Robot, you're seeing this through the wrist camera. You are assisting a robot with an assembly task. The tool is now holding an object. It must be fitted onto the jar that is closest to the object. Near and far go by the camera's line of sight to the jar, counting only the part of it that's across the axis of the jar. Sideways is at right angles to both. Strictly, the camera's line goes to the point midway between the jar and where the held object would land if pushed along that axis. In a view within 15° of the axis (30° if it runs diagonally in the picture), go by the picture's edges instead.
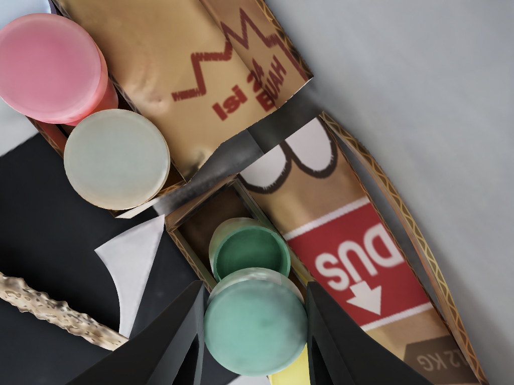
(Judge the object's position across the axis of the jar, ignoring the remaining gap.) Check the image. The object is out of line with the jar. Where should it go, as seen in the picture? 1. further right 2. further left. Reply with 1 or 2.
1
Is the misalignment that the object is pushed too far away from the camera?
Yes
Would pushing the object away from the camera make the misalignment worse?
Yes
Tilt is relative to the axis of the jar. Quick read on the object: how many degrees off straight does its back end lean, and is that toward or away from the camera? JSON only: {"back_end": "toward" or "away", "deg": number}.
{"back_end": "away", "deg": 4}
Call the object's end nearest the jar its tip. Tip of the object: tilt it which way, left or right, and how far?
13° to the left
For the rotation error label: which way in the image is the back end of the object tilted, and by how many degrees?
Left, 13°
